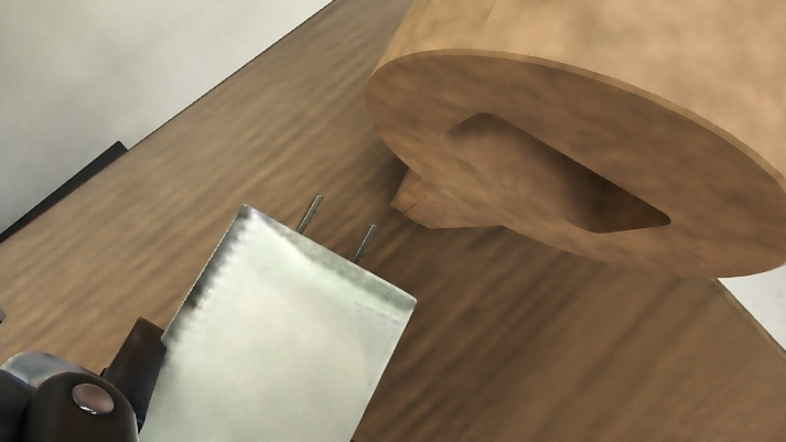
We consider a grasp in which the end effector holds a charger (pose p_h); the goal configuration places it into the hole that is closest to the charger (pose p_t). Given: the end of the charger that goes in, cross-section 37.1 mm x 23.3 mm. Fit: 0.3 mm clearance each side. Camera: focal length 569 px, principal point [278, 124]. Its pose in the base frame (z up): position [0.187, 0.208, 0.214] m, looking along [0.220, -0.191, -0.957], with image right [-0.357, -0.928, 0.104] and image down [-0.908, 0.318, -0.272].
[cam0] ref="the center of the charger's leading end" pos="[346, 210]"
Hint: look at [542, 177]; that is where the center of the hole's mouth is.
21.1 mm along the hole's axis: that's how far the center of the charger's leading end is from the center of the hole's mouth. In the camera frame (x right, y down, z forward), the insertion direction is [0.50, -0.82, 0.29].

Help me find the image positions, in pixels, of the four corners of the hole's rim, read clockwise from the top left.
[430, 141], [484, 107], [683, 223], [589, 234]
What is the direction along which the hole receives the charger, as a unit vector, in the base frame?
[0.63, -0.78, 0.00]
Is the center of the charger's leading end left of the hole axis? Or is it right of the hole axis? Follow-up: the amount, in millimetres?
Left, 30 mm
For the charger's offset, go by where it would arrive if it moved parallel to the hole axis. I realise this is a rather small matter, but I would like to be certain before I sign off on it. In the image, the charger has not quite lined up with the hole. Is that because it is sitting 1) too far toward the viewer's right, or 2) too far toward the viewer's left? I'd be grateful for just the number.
2
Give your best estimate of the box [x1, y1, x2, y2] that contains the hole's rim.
[430, 107, 683, 234]
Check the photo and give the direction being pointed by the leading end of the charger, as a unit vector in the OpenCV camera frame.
[0.50, -0.84, 0.21]
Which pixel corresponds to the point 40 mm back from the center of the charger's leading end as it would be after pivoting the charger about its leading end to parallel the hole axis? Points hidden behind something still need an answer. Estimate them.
[244, 399]
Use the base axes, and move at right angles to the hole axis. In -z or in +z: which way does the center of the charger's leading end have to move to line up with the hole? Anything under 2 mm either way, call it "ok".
+z
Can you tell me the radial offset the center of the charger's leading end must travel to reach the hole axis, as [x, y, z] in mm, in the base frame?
[-21.3, -17.2, 14.4]
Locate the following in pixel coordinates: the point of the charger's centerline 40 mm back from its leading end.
[244, 396]
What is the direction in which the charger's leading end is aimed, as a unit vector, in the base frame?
[0.63, -0.77, 0.08]
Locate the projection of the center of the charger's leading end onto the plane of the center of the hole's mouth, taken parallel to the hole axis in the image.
[391, 124]
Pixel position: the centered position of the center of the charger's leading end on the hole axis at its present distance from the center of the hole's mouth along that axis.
[498, 279]
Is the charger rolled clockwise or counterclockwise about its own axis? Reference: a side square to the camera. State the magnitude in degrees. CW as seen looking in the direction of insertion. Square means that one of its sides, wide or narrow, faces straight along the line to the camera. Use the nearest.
Clockwise, 7°
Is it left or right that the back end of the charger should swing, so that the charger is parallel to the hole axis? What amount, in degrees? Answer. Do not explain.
Right, 1°
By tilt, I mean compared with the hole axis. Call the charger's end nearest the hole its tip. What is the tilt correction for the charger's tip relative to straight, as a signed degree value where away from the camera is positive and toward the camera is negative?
+4°
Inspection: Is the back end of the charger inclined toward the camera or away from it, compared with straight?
The back end is inclined 4° away from the camera.
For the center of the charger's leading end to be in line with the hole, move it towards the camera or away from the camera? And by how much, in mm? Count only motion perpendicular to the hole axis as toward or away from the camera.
Towards, 7 mm
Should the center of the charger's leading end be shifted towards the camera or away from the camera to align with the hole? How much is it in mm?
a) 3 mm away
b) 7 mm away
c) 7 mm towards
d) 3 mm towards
c
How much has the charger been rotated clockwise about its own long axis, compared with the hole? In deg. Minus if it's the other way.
-1
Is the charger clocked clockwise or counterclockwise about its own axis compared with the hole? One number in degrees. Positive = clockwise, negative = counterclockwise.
-1
